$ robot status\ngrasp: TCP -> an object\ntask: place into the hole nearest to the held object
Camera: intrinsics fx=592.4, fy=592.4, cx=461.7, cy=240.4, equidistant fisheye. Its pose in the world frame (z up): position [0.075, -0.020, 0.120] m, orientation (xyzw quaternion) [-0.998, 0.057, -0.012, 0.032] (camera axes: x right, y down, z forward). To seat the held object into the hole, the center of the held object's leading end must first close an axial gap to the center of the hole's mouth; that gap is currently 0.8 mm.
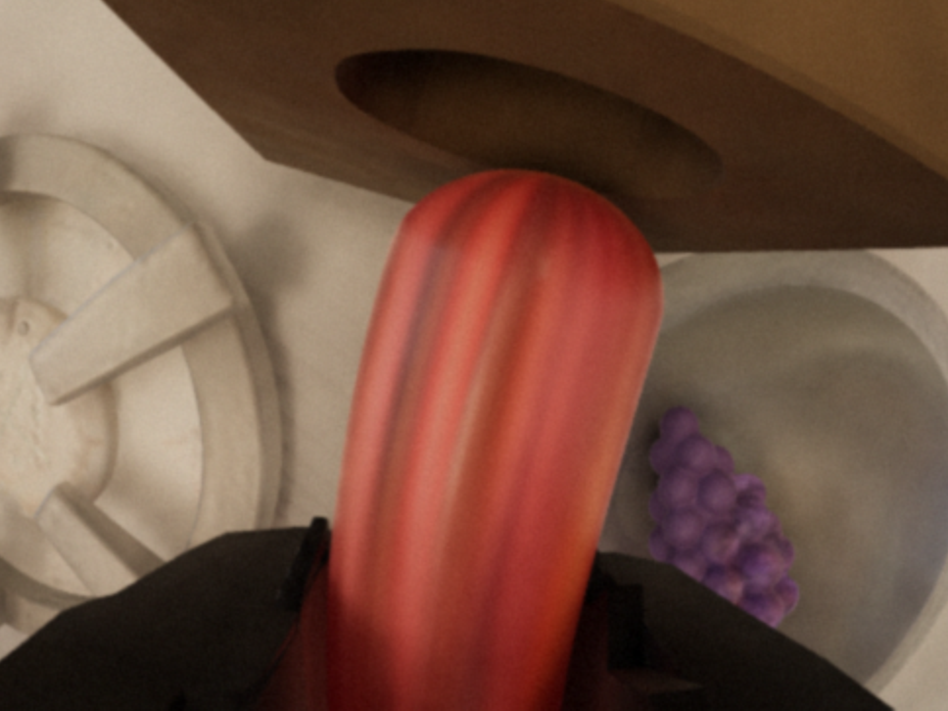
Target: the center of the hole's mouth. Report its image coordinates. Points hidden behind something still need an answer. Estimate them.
(525, 136)
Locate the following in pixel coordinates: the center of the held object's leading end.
(518, 172)
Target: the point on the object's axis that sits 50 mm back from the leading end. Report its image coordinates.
(487, 648)
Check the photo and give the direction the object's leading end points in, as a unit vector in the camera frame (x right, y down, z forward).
[0.05, -1.00, 0.05]
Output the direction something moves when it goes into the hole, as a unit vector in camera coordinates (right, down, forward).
[0.27, -0.96, 0.07]
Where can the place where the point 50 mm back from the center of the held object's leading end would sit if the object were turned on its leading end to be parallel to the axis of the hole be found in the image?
(383, 638)
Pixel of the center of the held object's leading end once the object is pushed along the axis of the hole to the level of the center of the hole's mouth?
(520, 164)
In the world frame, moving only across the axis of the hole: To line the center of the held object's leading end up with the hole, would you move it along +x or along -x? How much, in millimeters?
-x, 0.8 mm
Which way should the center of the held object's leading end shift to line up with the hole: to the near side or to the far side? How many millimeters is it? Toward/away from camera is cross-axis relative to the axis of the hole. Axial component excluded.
Near side, 10.1 mm
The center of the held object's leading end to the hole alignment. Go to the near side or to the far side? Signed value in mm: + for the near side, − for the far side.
10.1
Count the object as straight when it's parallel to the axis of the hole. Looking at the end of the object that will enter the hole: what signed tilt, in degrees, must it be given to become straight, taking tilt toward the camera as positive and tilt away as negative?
-2°
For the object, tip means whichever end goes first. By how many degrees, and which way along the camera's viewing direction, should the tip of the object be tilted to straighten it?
2° away from the camera
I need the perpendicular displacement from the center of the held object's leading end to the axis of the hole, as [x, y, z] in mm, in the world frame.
[-0.8, 0.3, 10.1]
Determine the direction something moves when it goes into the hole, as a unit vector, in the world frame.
[0.38, 0.93, 0.00]
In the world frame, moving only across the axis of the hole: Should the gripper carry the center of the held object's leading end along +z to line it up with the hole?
Yes
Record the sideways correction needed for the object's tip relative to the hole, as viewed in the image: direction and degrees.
Right, 13°
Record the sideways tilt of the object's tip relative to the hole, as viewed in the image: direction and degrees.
Left, 13°
